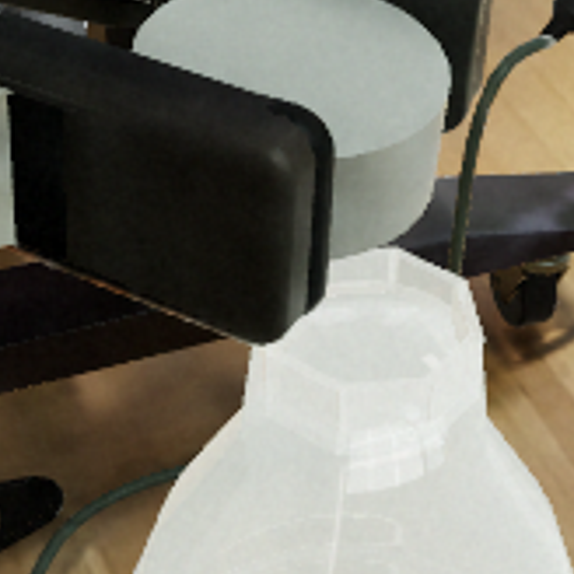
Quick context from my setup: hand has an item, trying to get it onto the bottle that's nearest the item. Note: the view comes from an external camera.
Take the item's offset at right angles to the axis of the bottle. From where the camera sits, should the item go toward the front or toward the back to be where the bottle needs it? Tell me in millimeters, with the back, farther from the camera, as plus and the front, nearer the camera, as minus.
+1 mm
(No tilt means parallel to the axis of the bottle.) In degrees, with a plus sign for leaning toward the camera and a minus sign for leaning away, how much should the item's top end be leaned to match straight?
-3°
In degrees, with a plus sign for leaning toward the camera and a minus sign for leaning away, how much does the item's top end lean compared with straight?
+3°
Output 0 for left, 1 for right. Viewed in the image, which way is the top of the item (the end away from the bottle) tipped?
1
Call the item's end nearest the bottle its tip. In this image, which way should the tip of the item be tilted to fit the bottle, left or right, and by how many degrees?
Right, 4 degrees
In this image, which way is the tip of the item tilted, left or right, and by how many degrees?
Left, 4 degrees
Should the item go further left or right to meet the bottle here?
right
